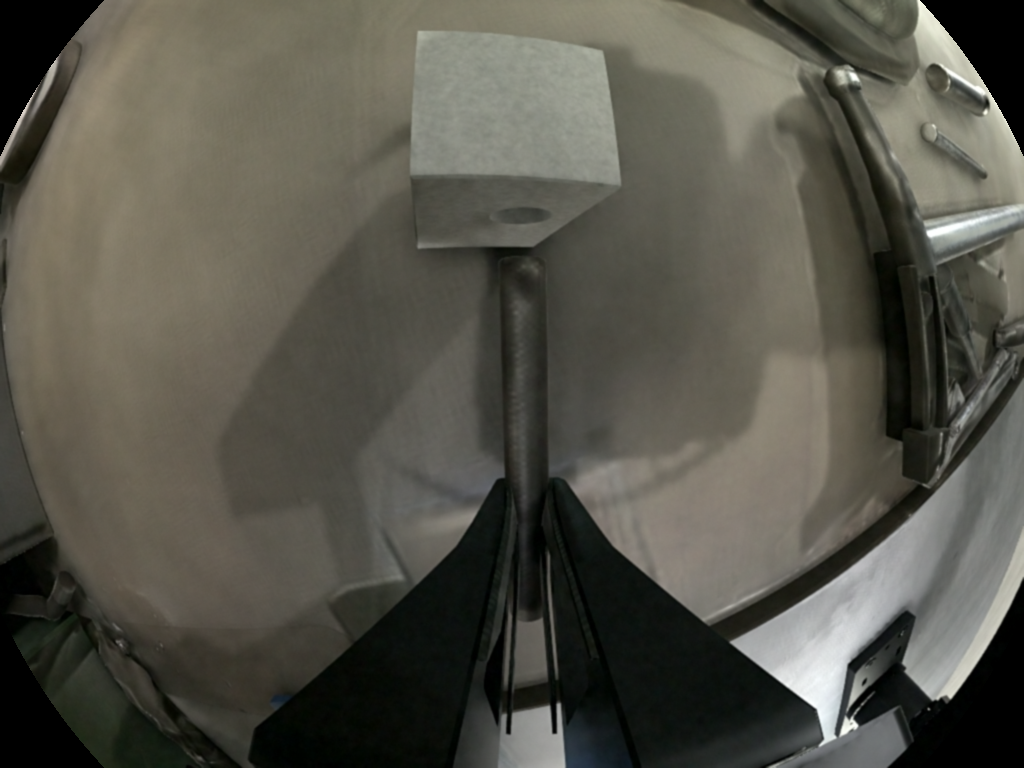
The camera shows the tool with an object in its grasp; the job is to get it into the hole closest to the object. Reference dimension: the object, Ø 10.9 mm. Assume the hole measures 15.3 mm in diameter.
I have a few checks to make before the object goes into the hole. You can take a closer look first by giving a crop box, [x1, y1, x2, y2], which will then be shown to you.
[350, 100, 660, 410]
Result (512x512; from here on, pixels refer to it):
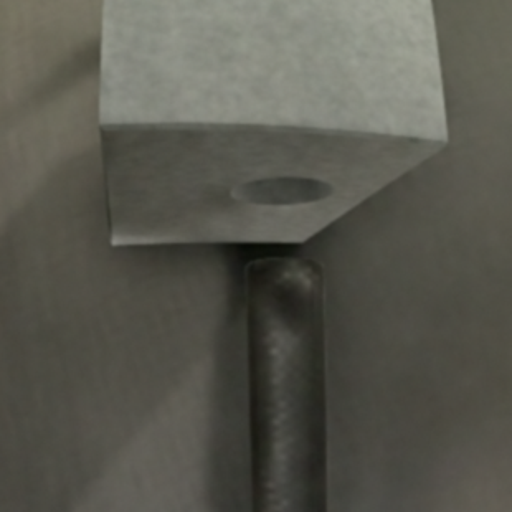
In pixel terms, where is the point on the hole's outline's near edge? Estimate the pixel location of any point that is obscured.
[281, 177]
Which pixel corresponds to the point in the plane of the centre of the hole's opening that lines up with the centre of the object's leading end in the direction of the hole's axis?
[281, 184]
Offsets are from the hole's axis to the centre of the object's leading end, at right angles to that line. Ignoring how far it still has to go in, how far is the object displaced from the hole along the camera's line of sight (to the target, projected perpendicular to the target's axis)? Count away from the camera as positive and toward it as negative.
-4.3 mm
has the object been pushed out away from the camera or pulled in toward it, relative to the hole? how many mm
pulled in toward the camera, 4.3 mm
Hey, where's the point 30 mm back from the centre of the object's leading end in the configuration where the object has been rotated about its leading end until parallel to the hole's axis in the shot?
[291, 476]
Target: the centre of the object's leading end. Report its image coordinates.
[284, 262]
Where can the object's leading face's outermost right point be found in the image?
[323, 262]
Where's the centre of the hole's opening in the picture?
[282, 192]
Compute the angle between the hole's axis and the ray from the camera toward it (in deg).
74°
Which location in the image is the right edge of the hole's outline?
[334, 190]
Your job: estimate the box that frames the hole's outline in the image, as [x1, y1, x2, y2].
[230, 177, 334, 205]
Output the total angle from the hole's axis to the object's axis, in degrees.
1°
